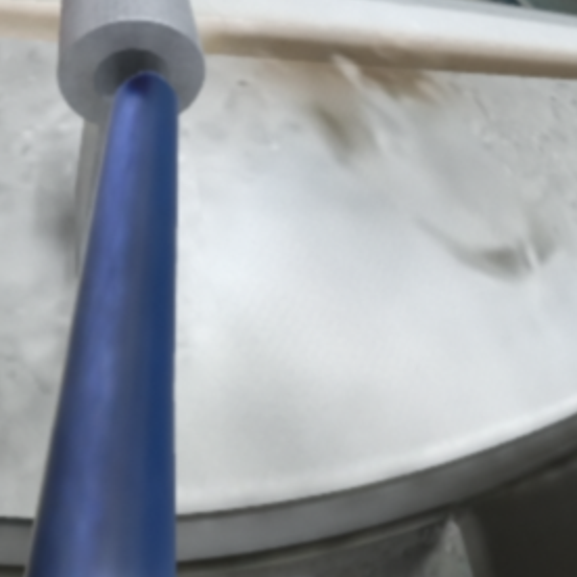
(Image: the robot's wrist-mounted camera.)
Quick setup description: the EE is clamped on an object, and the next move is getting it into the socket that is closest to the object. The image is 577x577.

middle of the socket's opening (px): (132,79)
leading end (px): (148,83)
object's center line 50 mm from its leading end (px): (119,399)
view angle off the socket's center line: 42°
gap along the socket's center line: 1.1 mm
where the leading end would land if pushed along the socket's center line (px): (147,79)
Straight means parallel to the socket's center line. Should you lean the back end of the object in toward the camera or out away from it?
away
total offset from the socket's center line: 2.4 mm
